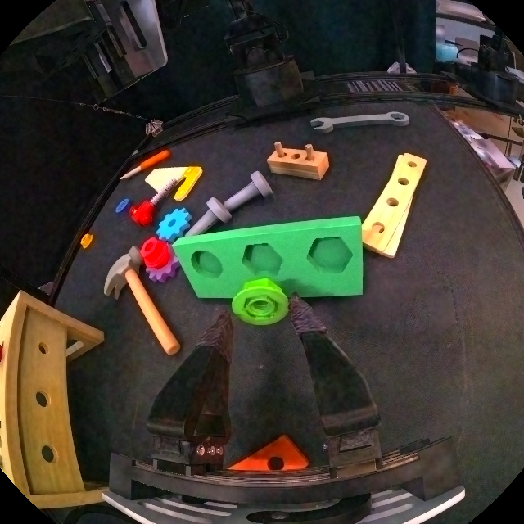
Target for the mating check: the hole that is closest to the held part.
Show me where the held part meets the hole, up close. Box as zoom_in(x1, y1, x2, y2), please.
zoom_in(220, 220, 320, 320)
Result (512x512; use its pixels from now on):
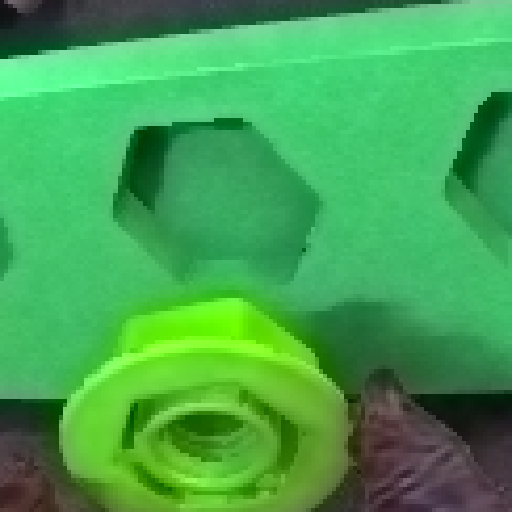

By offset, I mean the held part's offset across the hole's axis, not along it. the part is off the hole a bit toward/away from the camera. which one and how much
away, 1.8 mm

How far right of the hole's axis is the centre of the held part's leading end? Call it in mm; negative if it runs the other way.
7.8

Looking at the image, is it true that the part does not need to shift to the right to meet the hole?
Yes

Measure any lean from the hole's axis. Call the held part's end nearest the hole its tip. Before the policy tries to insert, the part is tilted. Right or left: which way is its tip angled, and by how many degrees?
Left, 14 degrees

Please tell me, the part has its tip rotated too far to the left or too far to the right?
Too far to the left.
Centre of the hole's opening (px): [213, 209]
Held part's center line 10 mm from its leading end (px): [207, 436]
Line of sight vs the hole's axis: 38 degrees
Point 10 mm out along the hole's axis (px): [194, 251]
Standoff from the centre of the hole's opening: 28.7 mm
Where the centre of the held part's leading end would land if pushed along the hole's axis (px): [260, 239]
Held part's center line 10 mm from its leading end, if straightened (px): [187, 432]
